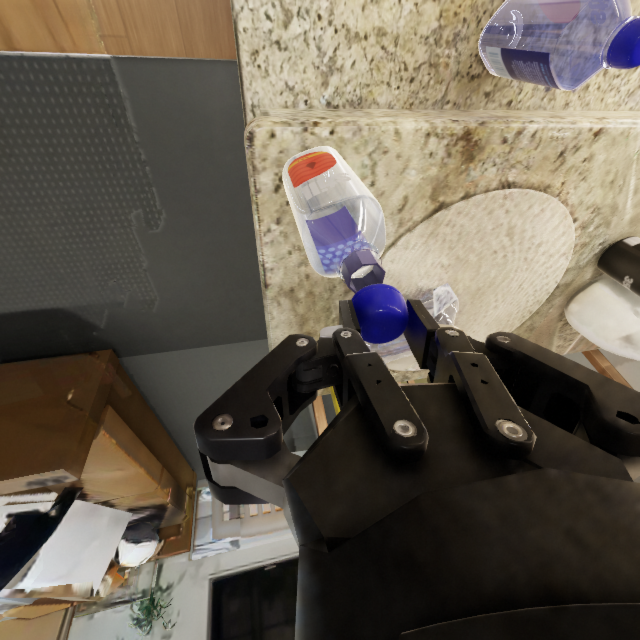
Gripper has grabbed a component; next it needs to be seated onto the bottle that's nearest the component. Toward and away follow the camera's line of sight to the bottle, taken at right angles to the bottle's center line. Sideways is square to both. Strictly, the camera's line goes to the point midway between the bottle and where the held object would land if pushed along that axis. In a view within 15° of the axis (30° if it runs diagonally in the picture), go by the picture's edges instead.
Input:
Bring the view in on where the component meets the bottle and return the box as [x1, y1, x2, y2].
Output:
[320, 250, 430, 360]
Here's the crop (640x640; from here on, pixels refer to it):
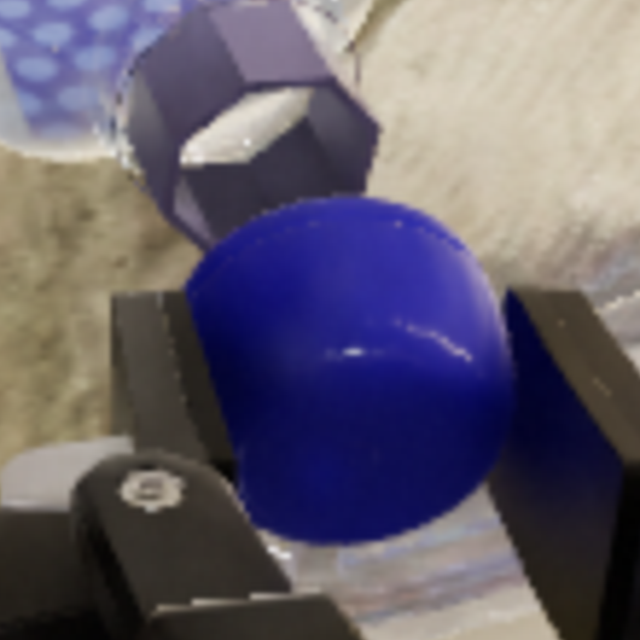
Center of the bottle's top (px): (270, 172)
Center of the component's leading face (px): (325, 311)
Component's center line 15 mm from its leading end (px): (348, 417)
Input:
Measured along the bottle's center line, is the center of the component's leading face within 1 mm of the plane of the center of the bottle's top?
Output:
No
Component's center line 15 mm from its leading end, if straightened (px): (379, 415)
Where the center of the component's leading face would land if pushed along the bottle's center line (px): (239, 145)
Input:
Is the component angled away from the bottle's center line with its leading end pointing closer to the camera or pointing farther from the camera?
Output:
Farther
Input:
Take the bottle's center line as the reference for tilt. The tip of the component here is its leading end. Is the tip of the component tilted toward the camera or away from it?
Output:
away
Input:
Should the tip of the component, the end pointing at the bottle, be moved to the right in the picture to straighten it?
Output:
No
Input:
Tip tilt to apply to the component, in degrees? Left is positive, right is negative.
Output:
+10°
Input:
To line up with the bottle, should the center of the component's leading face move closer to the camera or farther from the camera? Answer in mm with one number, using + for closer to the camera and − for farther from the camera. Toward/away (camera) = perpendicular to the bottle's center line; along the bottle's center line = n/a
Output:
-5.8
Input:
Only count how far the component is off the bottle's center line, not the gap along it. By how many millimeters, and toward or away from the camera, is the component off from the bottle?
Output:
5.8 mm toward the camera.
